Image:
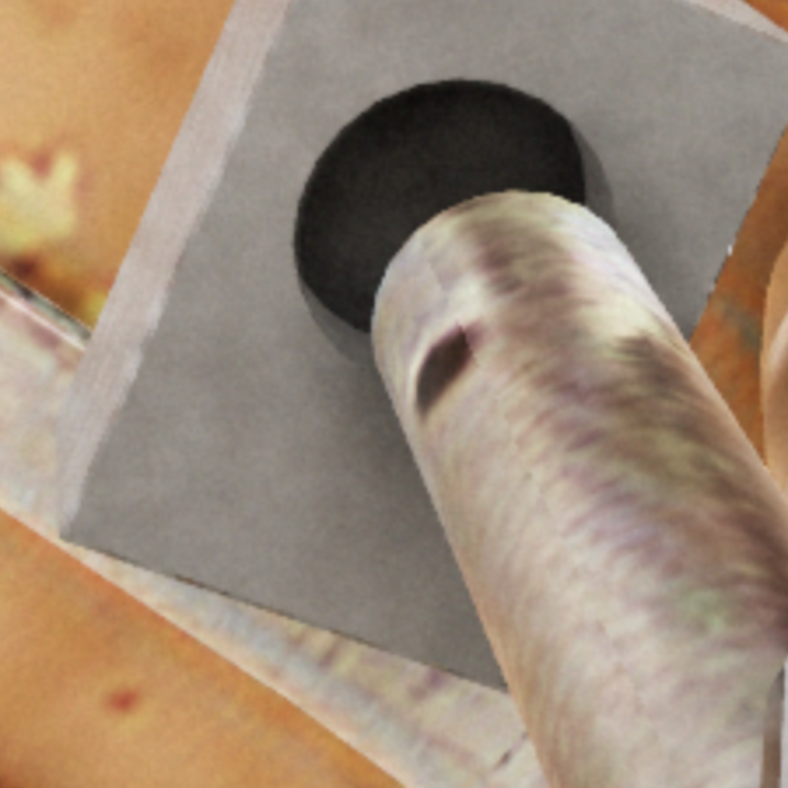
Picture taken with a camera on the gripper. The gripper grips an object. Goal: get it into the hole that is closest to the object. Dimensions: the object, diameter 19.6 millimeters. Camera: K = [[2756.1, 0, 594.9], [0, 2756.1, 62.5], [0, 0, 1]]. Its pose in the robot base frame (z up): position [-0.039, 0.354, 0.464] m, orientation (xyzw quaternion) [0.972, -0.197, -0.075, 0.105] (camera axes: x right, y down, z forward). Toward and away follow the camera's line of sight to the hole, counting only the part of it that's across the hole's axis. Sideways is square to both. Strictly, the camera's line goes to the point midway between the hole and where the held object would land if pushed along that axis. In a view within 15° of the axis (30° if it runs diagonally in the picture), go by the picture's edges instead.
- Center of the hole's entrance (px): (456,238)
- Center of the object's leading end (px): (508,321)
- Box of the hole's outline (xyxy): [292, 78, 617, 395]
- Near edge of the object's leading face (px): (445,209)
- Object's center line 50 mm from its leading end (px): (687,666)
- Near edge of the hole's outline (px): (378,100)
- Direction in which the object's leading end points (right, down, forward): [-0.22, -0.29, 0.93]
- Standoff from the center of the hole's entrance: 5 mm
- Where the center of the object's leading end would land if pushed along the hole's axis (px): (496,300)
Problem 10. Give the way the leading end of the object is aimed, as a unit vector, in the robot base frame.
[-0.27, 0.19, -0.94]
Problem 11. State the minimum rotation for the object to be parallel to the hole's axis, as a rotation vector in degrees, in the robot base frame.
[-6, 0, 2]
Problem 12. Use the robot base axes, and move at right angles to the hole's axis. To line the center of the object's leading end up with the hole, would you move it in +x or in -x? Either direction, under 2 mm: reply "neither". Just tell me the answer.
neither
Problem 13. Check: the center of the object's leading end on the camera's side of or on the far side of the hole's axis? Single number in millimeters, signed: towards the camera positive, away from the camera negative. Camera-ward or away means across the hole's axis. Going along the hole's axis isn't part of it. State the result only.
-6
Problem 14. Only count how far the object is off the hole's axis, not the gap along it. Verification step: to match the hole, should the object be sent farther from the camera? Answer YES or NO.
NO
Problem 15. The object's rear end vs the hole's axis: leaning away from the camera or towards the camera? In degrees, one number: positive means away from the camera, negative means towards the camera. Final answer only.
6
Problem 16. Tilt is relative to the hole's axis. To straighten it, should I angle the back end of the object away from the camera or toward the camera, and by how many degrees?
Toward the camera, 6 degrees
